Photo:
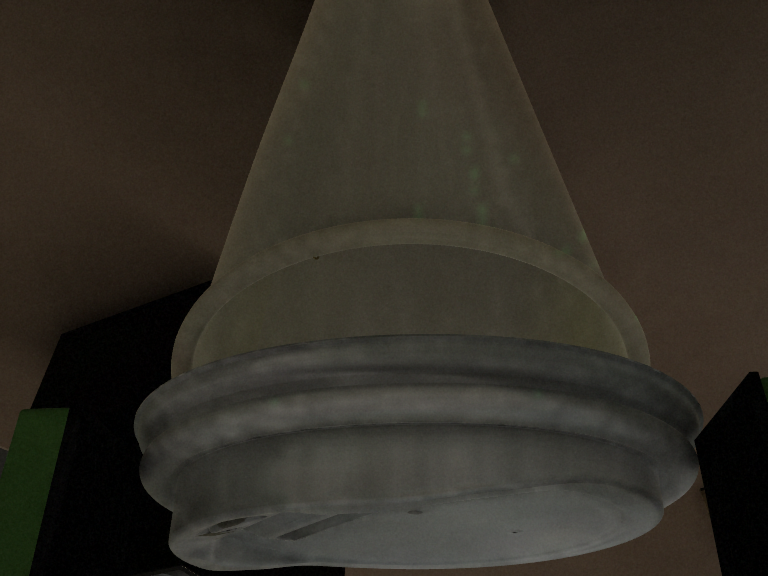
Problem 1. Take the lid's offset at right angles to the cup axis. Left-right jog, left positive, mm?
0.7 mm

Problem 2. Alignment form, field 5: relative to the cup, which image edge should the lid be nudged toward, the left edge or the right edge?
Left edge

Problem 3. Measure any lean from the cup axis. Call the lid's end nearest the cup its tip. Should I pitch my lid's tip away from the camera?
Yes.

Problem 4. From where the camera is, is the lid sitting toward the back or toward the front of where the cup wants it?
front

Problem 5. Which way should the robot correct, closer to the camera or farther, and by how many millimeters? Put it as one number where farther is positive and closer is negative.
+5.6 mm
